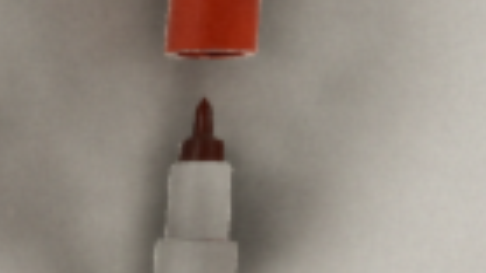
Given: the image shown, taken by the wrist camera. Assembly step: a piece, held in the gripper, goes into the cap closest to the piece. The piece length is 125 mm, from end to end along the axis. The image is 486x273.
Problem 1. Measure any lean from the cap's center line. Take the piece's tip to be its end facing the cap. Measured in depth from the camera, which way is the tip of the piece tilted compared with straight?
Away from the camera
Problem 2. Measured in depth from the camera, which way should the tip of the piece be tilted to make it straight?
Toward the camera
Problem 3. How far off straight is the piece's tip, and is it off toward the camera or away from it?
8°, away from the camera
